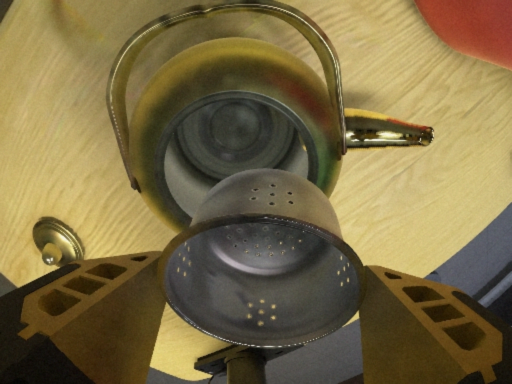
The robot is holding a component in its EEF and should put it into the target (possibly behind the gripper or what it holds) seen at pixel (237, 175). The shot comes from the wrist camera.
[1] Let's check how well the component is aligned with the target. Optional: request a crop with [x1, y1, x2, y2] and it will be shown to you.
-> [90, 10, 400, 320]
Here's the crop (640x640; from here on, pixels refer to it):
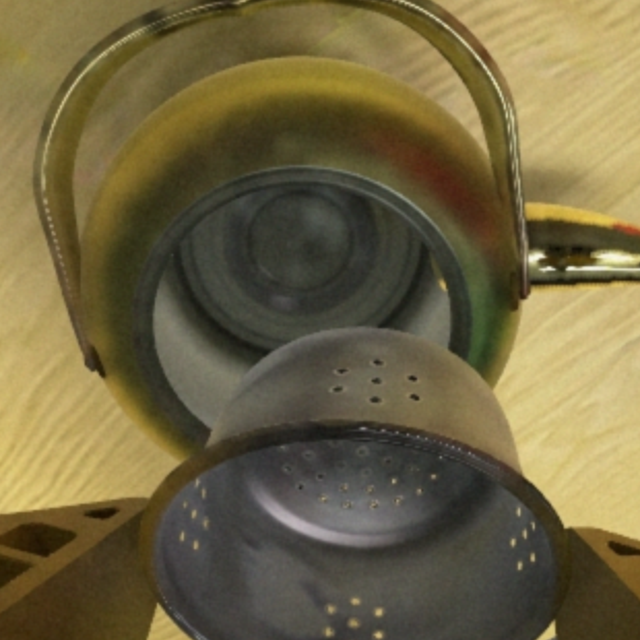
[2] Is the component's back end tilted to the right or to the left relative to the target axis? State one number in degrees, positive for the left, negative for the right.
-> 9
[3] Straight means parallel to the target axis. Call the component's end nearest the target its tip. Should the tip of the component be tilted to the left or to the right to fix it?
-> The tip should be tilted to the left.
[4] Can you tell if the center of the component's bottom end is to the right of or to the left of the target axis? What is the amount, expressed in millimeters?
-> Right, 10.3 mm
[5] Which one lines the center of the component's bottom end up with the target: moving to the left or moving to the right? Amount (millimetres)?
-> Left, 10.3 mm
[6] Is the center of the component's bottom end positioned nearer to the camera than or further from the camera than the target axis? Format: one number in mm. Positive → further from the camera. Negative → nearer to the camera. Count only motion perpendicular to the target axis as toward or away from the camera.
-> 22.2
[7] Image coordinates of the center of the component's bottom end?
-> (364, 450)
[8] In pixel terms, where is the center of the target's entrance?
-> (305, 341)
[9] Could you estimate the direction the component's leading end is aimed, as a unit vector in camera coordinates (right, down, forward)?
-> [0.08, -0.49, 0.87]
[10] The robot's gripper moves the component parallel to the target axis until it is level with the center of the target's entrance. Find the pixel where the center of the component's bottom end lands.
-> (358, 415)
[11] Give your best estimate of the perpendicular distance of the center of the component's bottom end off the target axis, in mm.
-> 24.4 mm
